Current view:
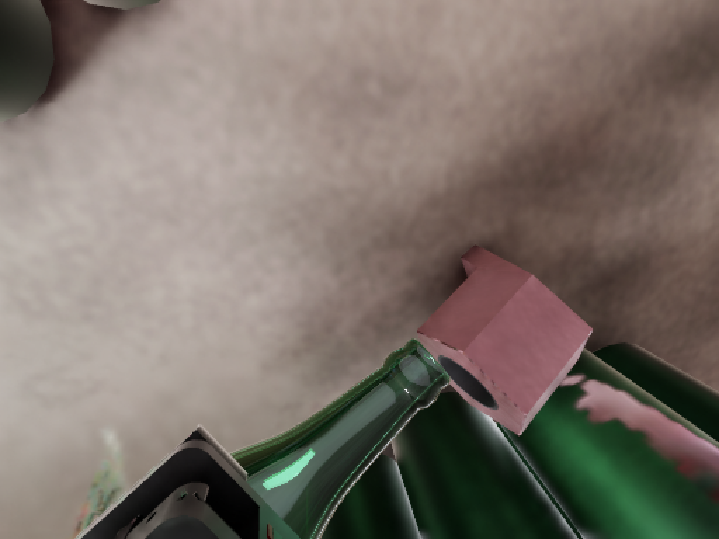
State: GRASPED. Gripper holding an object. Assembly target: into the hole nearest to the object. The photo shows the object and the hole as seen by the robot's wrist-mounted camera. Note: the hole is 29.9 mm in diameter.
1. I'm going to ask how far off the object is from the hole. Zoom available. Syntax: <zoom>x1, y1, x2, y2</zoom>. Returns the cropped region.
<zoom>250, 239, 550, 539</zoom>
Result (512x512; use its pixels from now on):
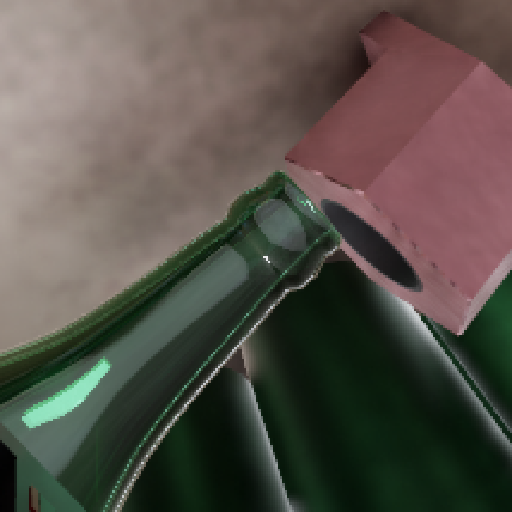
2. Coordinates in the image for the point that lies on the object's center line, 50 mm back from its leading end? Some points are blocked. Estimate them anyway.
(172, 326)
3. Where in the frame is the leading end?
(310, 203)
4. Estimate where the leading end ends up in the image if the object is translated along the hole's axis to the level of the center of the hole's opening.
(316, 197)
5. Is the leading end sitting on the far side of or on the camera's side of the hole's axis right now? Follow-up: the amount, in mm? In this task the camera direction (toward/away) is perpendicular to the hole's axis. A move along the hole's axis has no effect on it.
Unclear from this view: probably between 7.0 mm to the camera's side and 4.0 mm to the far side. I'd look again from closer, or from another side.
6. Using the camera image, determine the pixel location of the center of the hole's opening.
(368, 244)
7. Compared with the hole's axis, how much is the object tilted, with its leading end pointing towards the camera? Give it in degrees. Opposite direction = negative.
9.4
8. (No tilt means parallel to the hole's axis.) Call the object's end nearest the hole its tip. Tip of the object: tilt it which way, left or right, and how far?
5.7° to the left
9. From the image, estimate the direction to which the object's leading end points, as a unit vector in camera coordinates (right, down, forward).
[0.76, -0.65, 0.07]
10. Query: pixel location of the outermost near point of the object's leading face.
(310, 198)
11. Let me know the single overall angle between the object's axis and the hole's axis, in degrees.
11.0°
